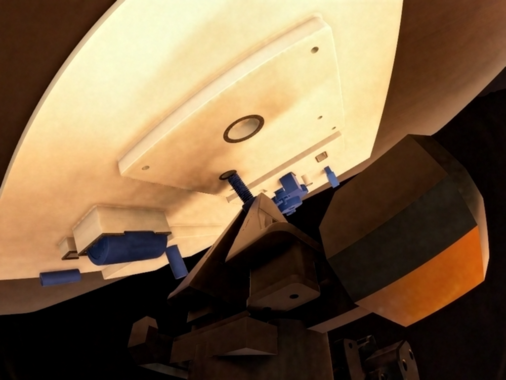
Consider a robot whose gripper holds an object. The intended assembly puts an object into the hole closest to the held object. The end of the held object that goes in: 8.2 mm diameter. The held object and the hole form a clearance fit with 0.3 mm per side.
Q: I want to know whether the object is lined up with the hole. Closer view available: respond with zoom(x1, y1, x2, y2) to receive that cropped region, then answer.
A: zoom(170, 130, 270, 230)
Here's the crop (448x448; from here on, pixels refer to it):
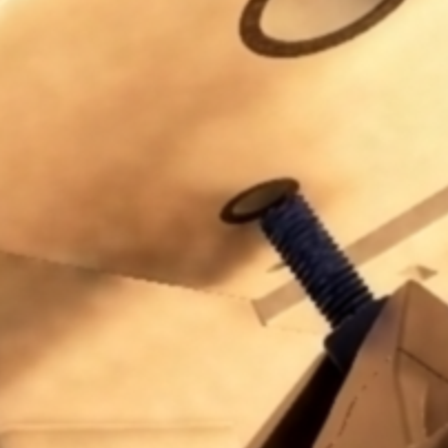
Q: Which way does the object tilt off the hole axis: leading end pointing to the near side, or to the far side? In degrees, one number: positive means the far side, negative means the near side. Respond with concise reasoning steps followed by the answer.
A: If it were straight, the object would be seen about 69° from end-on
It's seen about 75° from end-on
Its rear end leans 75 - 69 = 6° to the far side, so its leading end points to the near side
=> -6
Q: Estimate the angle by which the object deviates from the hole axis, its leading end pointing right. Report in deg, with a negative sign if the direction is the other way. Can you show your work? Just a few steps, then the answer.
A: Leading end at (280, 209)
20 mm back along its center line: (357, 319)
If it were straight, that would be at (335, 328)
The difference has a component of 23.9 px right
At about 6.96 px/mm, that's 23.9 / 6.96 = 3.4 mm
Its rear end leans asin(3.4 / 20) = 10° that way, so its leading end points left
=> -10
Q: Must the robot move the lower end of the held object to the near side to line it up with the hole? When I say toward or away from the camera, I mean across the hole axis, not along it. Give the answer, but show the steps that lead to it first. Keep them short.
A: Leading end at (280, 209), hole at (260, 201)
Gap along the axis ≈ 1.8 mm
Pushed straight in, it lands at (275, 199)
Its miss has a component of 4.3 px to the far side
Scale that way ≈ 2.49 px/mm
Offset = 4.3 / 2.49 = 1.7 mm
=> yes
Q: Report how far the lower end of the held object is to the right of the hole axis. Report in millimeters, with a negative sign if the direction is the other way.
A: 2.2
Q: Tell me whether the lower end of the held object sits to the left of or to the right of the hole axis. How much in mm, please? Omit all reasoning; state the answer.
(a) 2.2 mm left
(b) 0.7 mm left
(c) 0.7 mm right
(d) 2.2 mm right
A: d
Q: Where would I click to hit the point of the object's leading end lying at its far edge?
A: (282, 216)
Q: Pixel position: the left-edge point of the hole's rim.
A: (232, 214)
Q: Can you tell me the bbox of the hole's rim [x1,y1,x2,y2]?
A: [232, 185, 287, 217]
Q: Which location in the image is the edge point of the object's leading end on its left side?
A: (256, 225)
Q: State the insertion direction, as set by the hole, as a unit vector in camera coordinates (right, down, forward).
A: [-0.42, -0.86, 0.28]
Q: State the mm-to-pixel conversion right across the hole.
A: 6.8
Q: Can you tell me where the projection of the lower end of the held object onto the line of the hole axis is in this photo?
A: (264, 212)
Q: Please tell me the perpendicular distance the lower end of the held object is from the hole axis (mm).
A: 2.8 mm
